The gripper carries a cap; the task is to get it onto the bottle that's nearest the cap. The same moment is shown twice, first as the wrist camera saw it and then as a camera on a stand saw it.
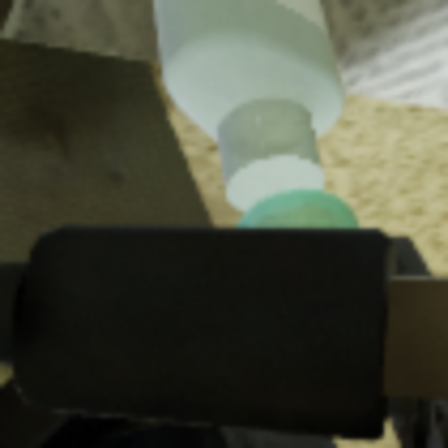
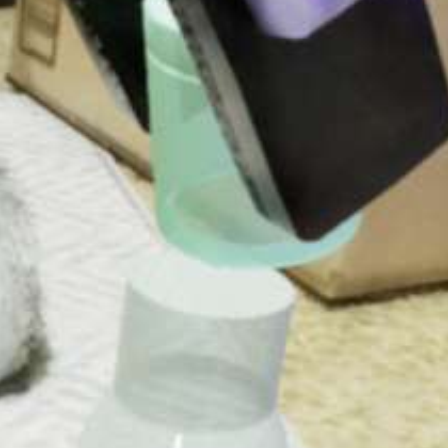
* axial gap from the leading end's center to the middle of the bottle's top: 5.4 mm
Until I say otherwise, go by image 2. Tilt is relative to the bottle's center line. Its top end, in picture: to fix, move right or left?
right
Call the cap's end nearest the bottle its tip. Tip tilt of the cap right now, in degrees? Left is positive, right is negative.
-8°
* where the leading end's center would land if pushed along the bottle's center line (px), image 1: [290, 210]
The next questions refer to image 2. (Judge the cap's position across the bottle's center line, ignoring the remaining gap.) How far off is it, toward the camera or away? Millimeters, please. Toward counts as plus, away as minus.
-7.8 mm
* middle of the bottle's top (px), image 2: [213, 282]
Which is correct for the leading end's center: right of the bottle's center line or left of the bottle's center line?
right
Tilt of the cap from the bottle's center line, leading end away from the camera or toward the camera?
away
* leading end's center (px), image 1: [295, 235]
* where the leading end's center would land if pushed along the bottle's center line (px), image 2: [252, 260]
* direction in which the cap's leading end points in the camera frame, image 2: [-0.07, 0.86, 0.50]
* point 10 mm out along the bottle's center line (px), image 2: [226, 193]
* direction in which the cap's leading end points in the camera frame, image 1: [0.00, -0.67, 0.74]
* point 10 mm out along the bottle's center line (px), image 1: [284, 234]
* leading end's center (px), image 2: [259, 215]
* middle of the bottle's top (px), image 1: [275, 186]
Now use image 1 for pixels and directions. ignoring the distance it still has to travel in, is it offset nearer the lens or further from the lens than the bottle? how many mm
further from the lens, 8.5 mm
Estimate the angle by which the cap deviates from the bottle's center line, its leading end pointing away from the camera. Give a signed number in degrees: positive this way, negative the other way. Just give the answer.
14
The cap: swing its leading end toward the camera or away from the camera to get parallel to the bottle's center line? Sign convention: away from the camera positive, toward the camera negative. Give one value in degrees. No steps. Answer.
-14
